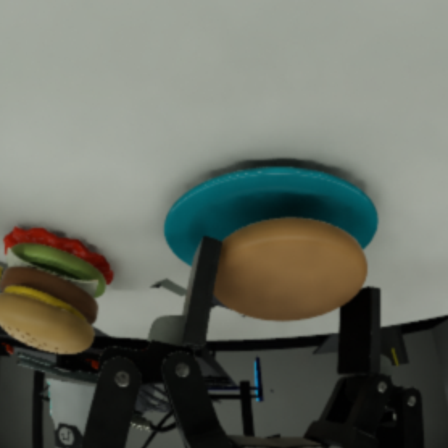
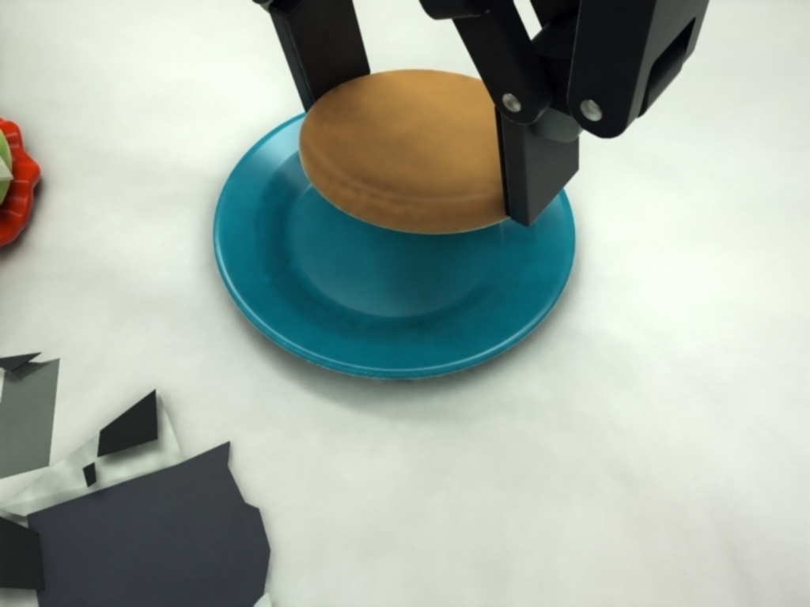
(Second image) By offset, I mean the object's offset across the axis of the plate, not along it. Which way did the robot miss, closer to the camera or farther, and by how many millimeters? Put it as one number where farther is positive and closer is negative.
+5.9 mm
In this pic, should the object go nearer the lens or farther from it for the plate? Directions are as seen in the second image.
Nearer
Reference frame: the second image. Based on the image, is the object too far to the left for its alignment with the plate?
No
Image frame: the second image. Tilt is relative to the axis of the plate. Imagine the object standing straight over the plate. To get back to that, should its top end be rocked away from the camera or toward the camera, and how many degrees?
Toward the camera, 11.5 degrees.
